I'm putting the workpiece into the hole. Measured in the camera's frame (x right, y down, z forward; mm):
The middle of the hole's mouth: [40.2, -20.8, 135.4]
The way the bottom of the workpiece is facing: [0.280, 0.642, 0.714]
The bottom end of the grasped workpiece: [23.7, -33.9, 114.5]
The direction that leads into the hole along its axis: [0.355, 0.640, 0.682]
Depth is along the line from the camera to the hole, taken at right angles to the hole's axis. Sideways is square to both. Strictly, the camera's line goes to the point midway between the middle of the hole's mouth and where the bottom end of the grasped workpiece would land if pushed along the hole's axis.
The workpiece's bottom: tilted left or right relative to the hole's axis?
Left
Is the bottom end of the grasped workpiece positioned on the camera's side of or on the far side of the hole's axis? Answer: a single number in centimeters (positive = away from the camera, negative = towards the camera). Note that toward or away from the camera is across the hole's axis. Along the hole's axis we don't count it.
-0.50
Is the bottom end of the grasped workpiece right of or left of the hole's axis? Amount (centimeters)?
0.66 cm left
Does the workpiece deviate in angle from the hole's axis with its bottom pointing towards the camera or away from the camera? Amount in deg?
1° away
